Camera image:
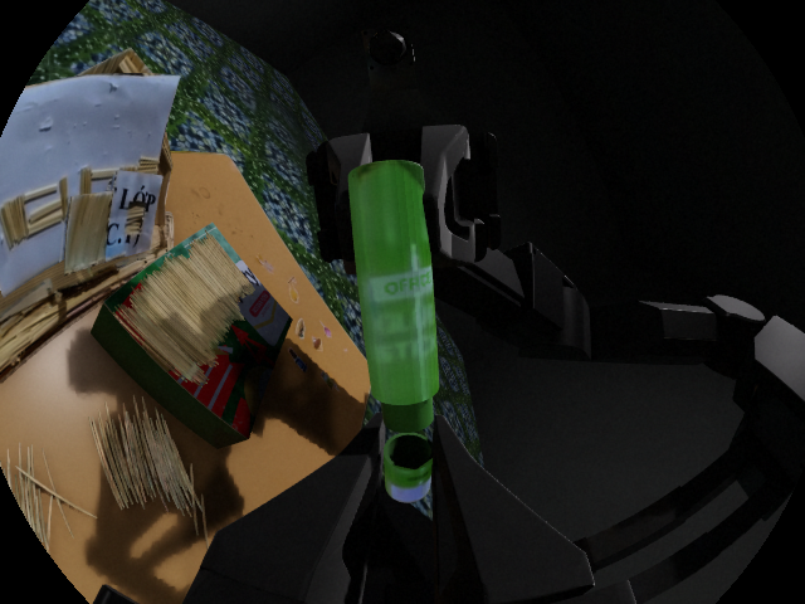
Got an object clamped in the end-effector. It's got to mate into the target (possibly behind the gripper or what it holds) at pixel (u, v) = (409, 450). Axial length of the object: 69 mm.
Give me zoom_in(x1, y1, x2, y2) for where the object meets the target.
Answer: zoom_in(200, 224, 580, 604)
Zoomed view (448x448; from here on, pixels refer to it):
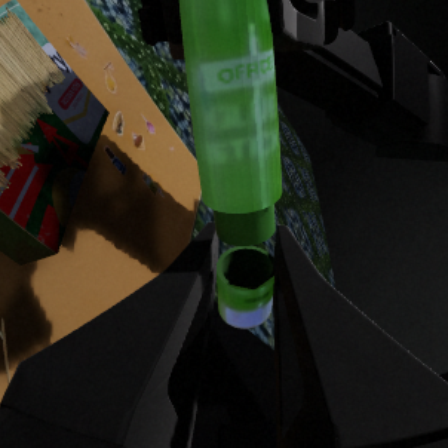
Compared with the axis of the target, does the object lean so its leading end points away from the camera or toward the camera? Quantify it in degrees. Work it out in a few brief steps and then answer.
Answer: If it were straight, the object would be seen about 46° from end-on
It's seen about 57° from end-on
Its rear end leans 57 - 46 = 11° away from the camera, so its leading end points toward the camera
=> 11° toward
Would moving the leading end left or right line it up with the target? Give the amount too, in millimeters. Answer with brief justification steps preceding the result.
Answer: Leading end at [245, 229], target at [246, 266]
Gap along the axis ≈ 25.6 mm
Pushed straight in, it lands at [243, 288]
Its miss has a component of 2.3 px left
Scale that way ≈ 3.31 px/mm
Offset = 2.3 / 3.31 = 0.7 mm
=> 0.7 mm right
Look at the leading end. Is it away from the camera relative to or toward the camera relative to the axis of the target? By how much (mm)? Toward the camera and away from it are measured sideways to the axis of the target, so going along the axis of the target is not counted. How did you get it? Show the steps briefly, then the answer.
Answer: Leading end at [245, 229], target at [246, 266]
Gap along the axis ≈ 25.6 mm
Pushed straight in, it lands at [243, 288]
Its miss has a component of 22.1 px toward the camera
Scale that way ≈ 2.5 px/mm
Offset = 22.1 / 2.5 = 8.8 mm
=> 8.8 mm toward
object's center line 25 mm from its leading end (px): [236, 134]
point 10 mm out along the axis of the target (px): [247, 245]
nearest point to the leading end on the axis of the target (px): [249, 206]
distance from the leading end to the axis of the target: 8.9 mm
